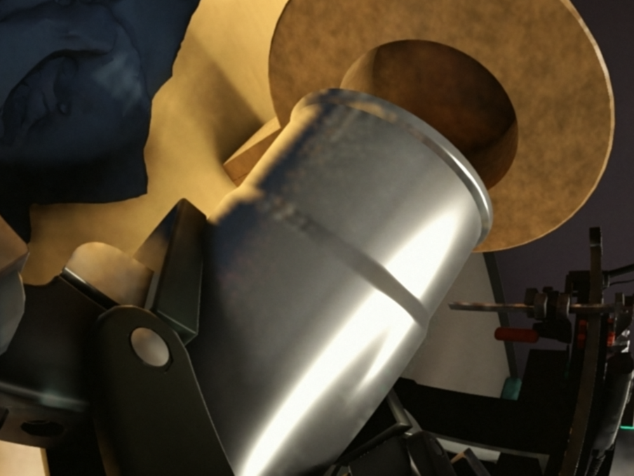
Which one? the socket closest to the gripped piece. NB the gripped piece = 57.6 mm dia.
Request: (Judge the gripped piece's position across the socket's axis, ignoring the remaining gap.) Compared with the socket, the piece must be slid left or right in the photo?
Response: Right
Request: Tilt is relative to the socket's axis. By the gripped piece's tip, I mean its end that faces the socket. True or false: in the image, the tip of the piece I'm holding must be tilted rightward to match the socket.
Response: False
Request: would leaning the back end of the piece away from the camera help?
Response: no
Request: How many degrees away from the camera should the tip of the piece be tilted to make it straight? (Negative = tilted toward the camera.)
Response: 17.8°
